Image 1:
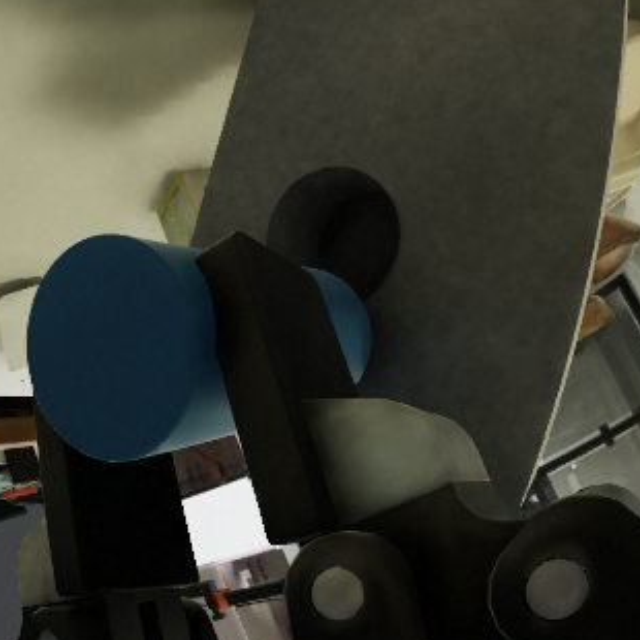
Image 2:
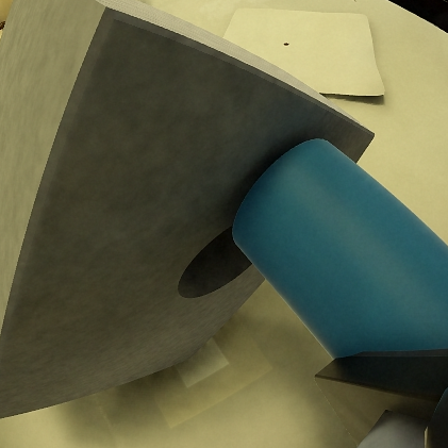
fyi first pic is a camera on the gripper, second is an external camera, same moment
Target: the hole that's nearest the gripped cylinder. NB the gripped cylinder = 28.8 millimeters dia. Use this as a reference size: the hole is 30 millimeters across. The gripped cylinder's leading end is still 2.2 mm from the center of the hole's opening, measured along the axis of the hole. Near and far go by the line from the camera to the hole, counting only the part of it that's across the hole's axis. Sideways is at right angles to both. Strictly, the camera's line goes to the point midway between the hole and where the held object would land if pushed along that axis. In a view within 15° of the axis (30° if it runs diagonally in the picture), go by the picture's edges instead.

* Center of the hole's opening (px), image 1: [330, 237]
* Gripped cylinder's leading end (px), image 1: [304, 338]
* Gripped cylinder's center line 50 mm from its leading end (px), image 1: [145, 347]
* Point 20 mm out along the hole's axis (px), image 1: [284, 222]
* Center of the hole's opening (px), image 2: [231, 258]
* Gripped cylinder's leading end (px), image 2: [285, 195]
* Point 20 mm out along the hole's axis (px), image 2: [283, 322]
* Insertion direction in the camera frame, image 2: [-0.49, -0.63, 0.60]
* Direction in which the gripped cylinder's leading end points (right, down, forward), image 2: [-0.48, -0.61, 0.63]
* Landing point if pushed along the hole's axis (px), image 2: [278, 189]
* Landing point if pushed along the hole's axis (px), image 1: [309, 338]
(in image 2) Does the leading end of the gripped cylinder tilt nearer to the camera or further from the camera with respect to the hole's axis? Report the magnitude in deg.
Further, 2 degrees
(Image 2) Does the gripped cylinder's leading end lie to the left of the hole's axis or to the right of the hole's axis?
Right
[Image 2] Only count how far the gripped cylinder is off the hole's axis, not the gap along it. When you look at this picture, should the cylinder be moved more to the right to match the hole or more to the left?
left
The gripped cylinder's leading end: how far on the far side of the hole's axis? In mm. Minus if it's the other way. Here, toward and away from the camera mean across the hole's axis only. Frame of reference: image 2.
-10.9
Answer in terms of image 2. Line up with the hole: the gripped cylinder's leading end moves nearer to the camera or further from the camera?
Further
